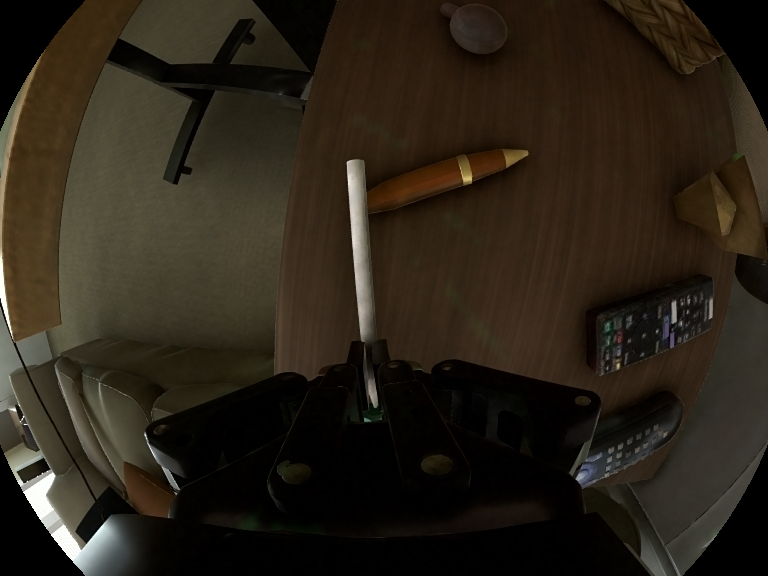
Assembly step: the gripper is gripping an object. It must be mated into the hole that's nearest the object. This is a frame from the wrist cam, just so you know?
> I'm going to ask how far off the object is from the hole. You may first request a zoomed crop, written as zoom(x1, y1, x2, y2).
zoom(330, 340, 430, 440)
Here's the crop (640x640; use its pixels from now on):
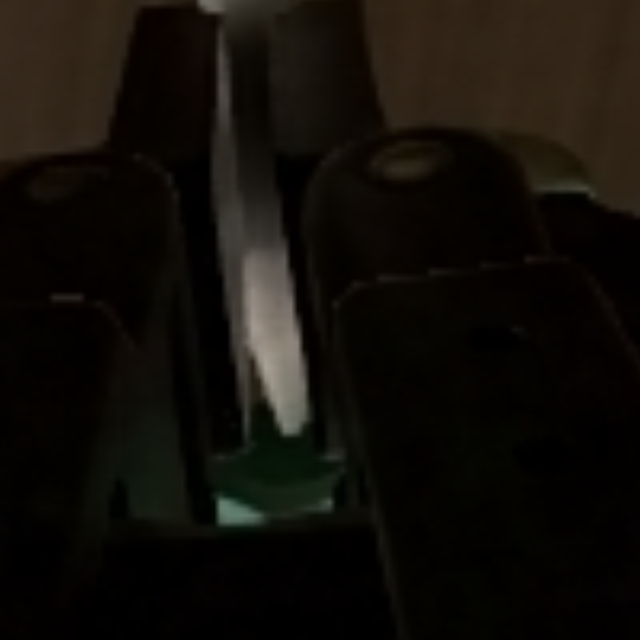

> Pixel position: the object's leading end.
x=291, y=427

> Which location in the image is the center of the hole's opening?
x=288, y=451

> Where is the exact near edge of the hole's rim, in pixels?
x=291, y=485

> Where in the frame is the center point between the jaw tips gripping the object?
x=263, y=114

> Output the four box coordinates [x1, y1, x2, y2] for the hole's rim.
[226, 419, 350, 485]

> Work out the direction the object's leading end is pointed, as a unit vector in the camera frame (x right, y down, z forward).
[0.07, 0.99, 0.13]

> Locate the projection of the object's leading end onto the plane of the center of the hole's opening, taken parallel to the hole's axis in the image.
x=292, y=438

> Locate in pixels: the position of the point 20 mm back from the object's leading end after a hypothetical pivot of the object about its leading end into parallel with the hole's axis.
x=273, y=224
